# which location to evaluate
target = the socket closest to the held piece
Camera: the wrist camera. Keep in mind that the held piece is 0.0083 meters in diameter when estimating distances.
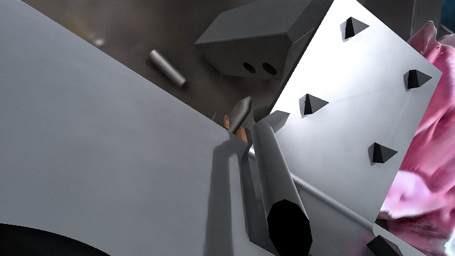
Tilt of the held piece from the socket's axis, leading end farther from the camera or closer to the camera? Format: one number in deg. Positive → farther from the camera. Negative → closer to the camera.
-23
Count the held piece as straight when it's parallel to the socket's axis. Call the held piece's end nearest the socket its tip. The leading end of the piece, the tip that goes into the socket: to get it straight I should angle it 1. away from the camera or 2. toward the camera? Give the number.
1
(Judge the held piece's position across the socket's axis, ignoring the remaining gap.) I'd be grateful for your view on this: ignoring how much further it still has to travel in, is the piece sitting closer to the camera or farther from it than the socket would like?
farther
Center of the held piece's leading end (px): (250,97)
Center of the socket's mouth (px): (269,69)
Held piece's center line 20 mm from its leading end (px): (229,128)
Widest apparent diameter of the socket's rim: 18 px
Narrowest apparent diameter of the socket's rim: 8 px
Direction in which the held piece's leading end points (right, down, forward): [0.54, -0.80, -0.24]
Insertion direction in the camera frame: [0.60, -0.78, 0.16]
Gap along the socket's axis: 17.5 mm
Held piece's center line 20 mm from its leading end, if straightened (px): (227,127)
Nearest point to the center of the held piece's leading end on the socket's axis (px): (249,94)
